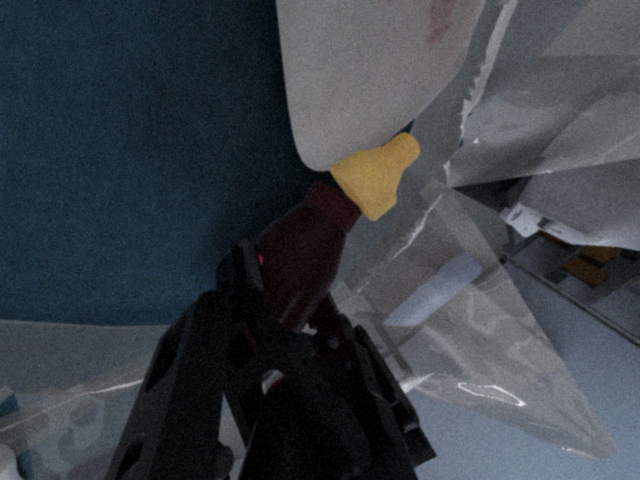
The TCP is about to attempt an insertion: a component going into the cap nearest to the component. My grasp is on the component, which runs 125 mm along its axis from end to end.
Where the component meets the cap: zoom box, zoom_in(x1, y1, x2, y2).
zoom_in(160, 100, 440, 380)
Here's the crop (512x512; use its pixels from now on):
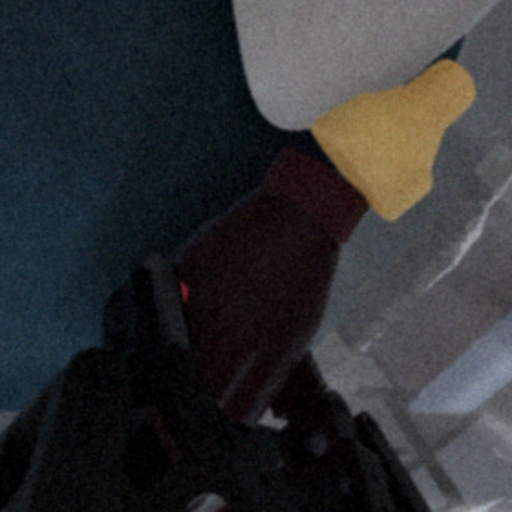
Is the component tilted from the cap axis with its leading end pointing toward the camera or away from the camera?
Away
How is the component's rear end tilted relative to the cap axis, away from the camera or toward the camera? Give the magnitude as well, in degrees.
9° toward
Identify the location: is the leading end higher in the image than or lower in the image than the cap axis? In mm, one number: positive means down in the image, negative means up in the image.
-4.0
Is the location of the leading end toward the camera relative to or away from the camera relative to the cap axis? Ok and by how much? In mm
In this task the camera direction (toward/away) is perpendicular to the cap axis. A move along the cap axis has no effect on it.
Unclear from this view: somewhere between 6.0 mm toward and 17.0 mm away. A closer look or another angle would help.
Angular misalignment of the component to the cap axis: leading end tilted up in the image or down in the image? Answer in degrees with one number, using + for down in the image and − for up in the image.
-15
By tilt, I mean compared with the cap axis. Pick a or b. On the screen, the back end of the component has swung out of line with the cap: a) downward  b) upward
a
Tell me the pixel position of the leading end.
(325, 178)
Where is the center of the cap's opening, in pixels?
(349, 173)
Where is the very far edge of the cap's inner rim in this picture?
(344, 176)
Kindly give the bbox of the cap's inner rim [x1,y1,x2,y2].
[311, 127, 387, 217]
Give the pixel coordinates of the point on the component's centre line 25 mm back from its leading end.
(286, 237)
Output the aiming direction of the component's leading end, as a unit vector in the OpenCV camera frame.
[0.56, -0.83, -0.01]
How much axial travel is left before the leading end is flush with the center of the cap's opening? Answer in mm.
6.7 mm
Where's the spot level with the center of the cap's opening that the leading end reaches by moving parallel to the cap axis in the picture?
(340, 166)
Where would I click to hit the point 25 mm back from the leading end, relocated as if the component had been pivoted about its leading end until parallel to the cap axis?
(272, 224)
